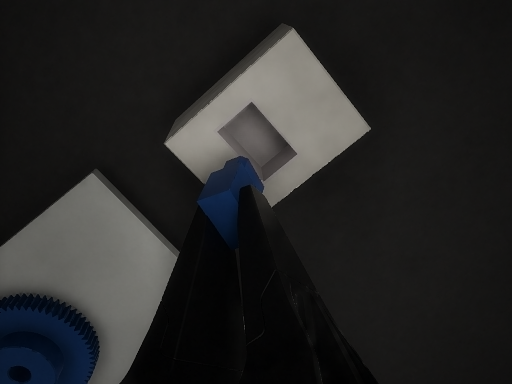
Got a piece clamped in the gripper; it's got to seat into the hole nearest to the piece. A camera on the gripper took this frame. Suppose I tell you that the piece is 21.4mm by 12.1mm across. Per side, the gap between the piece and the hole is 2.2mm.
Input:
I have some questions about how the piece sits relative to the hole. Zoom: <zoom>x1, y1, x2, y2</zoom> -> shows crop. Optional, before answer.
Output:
<zoom>90, 70, 340, 320</zoom>
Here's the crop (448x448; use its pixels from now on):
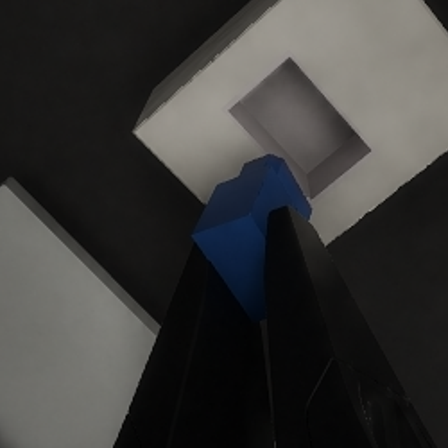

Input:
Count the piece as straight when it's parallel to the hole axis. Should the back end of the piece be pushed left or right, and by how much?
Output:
Right, 14°

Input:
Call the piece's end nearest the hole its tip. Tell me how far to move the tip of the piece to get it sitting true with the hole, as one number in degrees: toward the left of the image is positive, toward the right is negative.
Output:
14°

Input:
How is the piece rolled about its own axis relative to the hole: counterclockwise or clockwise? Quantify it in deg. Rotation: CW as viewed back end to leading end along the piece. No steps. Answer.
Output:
Clockwise, 14°

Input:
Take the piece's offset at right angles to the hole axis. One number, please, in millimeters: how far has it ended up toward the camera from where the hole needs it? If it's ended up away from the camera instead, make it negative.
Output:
-10.7 mm

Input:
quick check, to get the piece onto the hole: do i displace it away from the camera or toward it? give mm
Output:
toward the camera, 10.7 mm

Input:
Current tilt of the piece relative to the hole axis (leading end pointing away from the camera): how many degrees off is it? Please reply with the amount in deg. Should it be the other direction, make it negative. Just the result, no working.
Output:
-10

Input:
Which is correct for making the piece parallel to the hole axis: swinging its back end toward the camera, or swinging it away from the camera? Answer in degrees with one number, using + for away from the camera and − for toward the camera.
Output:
-10
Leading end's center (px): (281, 190)
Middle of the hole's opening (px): (300, 131)
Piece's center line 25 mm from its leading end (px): (252, 266)
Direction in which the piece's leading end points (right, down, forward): [0.18, -0.56, 0.81]
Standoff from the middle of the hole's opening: 4.1 mm
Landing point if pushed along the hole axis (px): (280, 183)
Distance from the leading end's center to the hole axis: 11.9 mm
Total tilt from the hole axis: 18°
